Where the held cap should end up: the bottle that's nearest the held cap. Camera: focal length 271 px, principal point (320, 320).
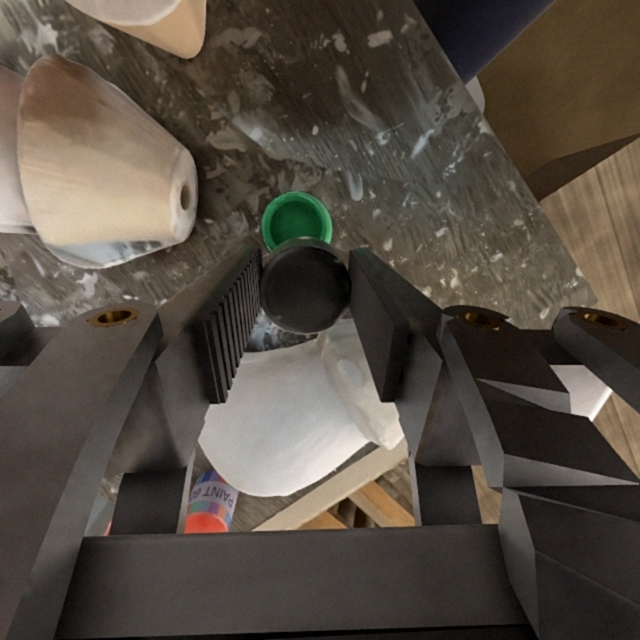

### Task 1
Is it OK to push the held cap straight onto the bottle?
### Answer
No. Tilt the held cap's tail end 10.2° up in the image, pivoting on its leading end. Move the held cap 4.4 mm left and 20.8 mm up in the image. Then push it straight on.
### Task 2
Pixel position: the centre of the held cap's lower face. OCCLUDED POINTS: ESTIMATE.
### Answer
(305, 279)
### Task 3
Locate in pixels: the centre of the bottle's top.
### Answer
(294, 228)
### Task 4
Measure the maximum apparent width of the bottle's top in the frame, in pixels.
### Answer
69
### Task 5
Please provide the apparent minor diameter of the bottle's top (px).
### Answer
64
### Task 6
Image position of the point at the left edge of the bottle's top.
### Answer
(261, 228)
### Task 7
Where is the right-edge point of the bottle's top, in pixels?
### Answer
(327, 228)
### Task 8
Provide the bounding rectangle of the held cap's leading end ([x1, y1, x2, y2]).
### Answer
[262, 236, 346, 316]
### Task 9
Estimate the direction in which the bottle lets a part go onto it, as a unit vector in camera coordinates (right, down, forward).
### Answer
[-0.05, -0.30, 0.95]
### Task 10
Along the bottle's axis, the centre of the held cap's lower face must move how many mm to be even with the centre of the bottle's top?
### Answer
Can't tell exactly when looking along the axis: probably 6 to 19 mm. A look from the side would settle it.
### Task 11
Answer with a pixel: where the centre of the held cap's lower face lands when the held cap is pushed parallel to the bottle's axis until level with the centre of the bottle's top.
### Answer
(305, 276)
